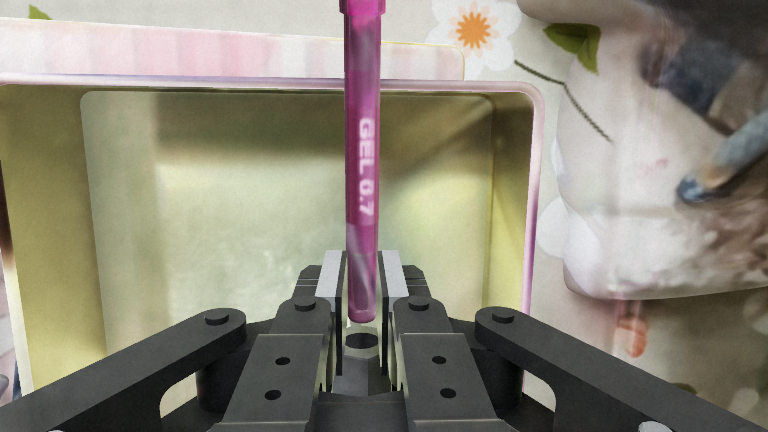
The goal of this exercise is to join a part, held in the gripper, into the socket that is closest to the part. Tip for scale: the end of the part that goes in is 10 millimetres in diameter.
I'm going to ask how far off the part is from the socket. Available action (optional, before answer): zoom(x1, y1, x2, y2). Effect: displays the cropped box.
zoom(290, 230, 440, 380)
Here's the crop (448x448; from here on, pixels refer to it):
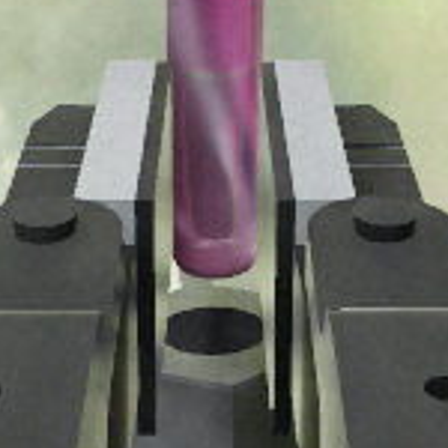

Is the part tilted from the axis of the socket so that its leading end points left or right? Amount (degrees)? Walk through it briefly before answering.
Leading end at [214, 263]
20 mm back along its center line: [215, 95]
If it were straight, that would be at [214, 87]
The difference has a component of 1.0 px right
At about 9.47 px/mm, that's 1.0 / 9.47 = 0.1 mm
Its tail end leans asin(0.1 / 20) = 0° that way
So: 0 degrees

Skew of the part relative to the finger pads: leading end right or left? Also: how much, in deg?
0 degrees

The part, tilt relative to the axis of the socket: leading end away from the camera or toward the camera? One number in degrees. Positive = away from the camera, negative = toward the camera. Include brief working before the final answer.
Leading end at [214, 263]
20 mm back along its center line: [215, 95]
If it were straight, that would be at [214, 87]
The difference has a component of 6.7 px toward the camera
At about 2.75 px/mm, that's 6.7 / 2.75 = 2.4 mm
Its tail end leans asin(2.4 / 20) = 7° that way, so its leading end points away from the camera
So: +7
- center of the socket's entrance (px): [213, 330]
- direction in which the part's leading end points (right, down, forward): [-0.02, 0.95, 0.32]

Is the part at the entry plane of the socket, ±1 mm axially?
no
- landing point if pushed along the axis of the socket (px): [214, 322]
